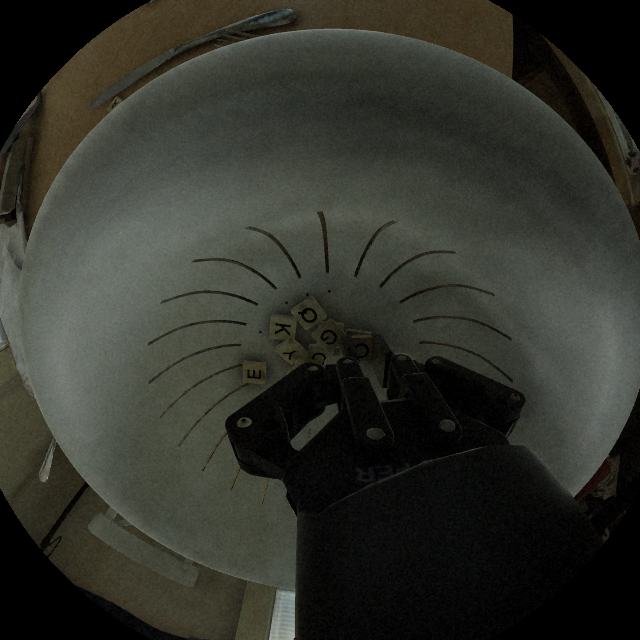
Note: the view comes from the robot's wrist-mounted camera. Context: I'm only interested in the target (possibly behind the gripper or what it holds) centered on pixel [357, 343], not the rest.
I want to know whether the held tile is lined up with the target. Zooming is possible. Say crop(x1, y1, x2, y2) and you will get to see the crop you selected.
crop(310, 300, 410, 400)
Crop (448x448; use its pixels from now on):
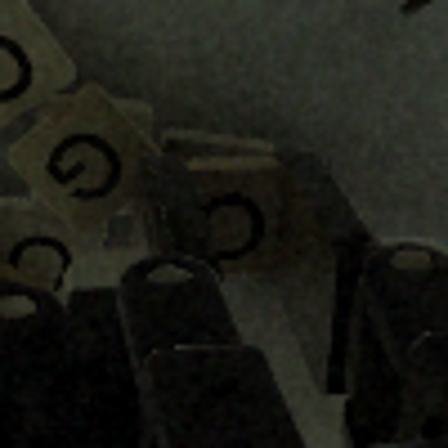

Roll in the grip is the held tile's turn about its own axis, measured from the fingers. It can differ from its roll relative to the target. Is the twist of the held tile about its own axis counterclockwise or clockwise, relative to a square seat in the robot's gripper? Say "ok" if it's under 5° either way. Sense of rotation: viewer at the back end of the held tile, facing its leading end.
ok

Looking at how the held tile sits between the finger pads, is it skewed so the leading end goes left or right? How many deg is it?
Can't tell exactly from this view: somewhere between 22° left and 13° right. A closer look or another angle would help.

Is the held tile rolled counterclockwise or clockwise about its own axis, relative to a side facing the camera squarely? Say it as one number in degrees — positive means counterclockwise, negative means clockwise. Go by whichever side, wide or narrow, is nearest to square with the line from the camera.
-22

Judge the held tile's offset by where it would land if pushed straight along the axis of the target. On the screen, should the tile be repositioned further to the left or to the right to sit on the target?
It should be repositioned further to the left.
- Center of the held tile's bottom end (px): [223, 212]
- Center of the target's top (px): [211, 196]
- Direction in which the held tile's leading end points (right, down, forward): [-0.02, -0.33, 0.94]
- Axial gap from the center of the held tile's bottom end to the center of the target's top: 7 mm
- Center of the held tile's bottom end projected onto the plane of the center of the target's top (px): [220, 192]
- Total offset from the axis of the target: 2 mm
